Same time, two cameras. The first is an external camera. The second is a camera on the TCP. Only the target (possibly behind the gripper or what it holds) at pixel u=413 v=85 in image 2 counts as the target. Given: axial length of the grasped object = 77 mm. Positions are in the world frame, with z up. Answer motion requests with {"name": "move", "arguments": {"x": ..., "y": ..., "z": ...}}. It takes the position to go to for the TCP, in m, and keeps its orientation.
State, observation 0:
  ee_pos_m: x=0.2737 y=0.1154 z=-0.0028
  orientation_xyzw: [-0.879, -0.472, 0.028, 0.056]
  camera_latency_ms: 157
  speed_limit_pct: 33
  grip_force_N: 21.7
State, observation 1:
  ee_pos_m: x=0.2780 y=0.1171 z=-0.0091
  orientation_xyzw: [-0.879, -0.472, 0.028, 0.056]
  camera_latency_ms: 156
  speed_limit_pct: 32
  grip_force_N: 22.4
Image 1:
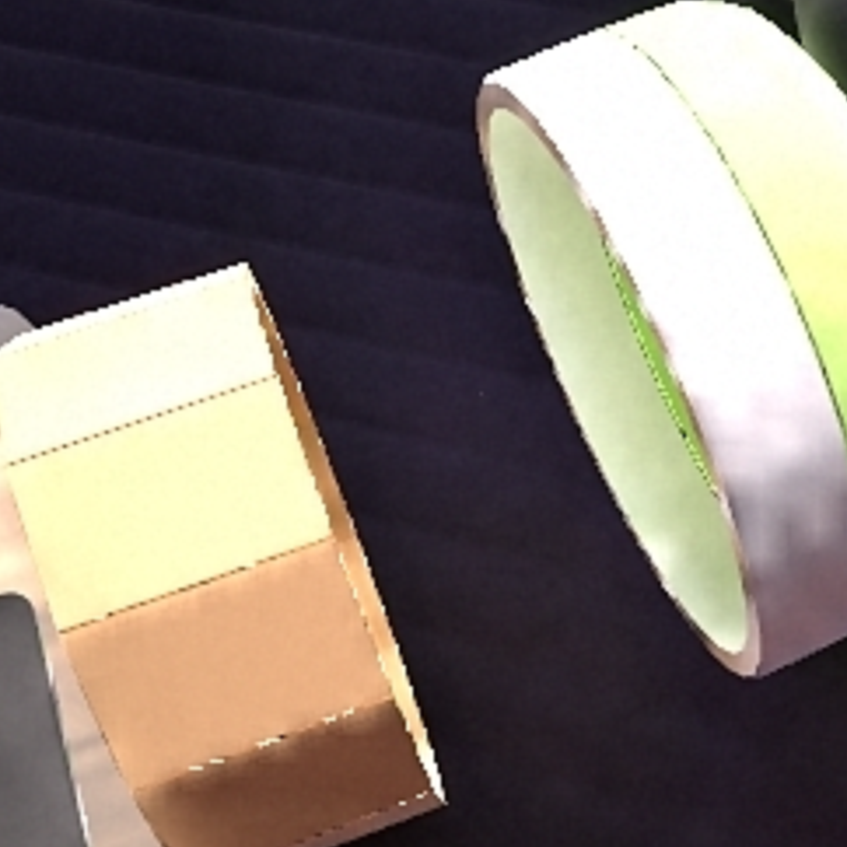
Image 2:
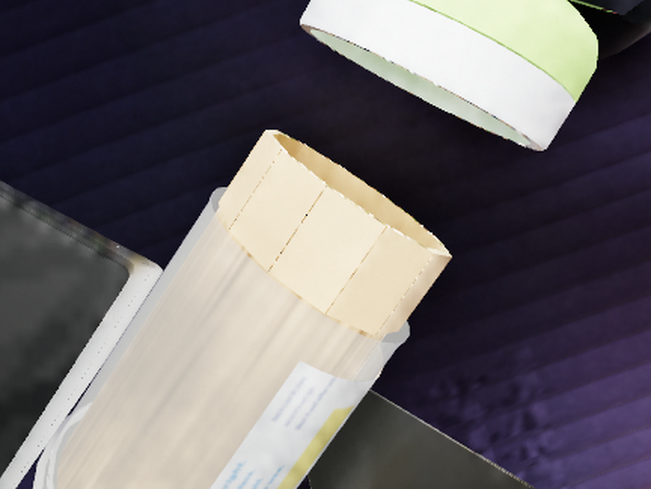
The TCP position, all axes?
x=0.2780 y=0.1171 z=-0.0091
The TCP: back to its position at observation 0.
{"name": "move", "arguments": {"x": 0.2737, "y": 0.1154, "z": -0.0028}}
